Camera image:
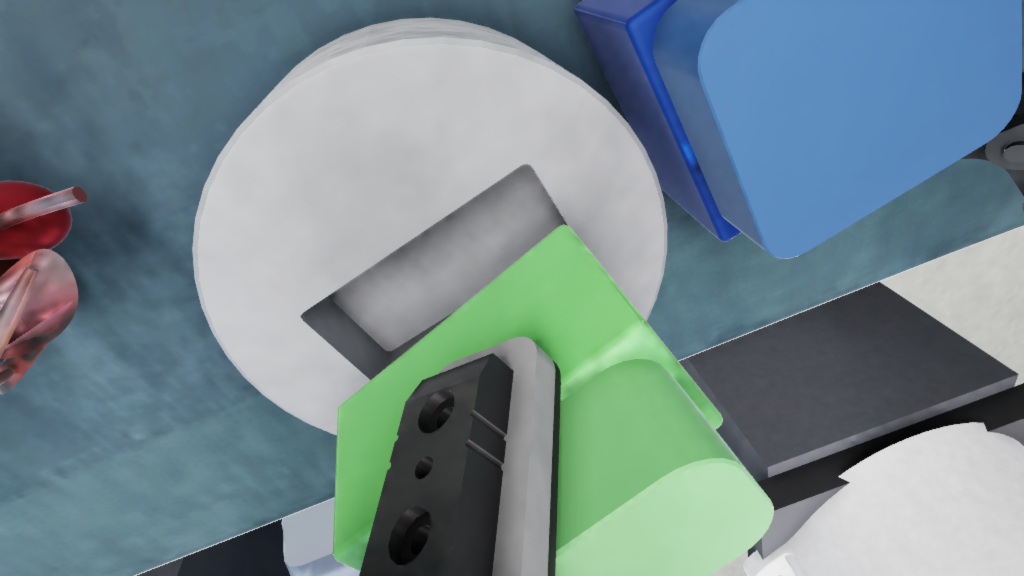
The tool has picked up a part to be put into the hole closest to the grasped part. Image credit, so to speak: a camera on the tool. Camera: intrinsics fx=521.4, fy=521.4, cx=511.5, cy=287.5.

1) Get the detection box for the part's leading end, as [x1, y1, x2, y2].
[334, 219, 637, 466]
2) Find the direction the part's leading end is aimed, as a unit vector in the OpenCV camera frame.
[-0.25, -0.50, 0.83]
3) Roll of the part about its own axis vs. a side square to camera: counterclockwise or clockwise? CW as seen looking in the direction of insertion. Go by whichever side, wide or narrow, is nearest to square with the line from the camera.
counterclockwise
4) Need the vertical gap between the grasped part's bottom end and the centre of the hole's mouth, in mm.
18.6
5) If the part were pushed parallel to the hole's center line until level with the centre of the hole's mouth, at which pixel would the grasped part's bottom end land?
(480, 311)
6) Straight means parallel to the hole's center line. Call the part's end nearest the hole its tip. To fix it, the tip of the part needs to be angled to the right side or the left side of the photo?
It needs to be angled to the right side.
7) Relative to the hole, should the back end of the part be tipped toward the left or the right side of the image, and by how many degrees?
Toward the left side, 4 degrees
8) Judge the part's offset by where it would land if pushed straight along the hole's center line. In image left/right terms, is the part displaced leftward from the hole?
No
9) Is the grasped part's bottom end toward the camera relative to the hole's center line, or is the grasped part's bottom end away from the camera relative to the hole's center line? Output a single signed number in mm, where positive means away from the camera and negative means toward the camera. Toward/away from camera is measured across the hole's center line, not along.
+8.0
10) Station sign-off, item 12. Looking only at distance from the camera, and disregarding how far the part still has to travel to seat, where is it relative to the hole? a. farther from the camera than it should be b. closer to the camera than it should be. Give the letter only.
a
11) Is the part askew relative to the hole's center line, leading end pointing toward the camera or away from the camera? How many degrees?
0 degrees
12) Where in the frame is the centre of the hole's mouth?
(450, 290)
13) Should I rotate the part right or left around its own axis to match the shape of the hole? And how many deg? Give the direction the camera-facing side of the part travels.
5 degrees right
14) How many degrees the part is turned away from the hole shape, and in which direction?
5° counterclockwise
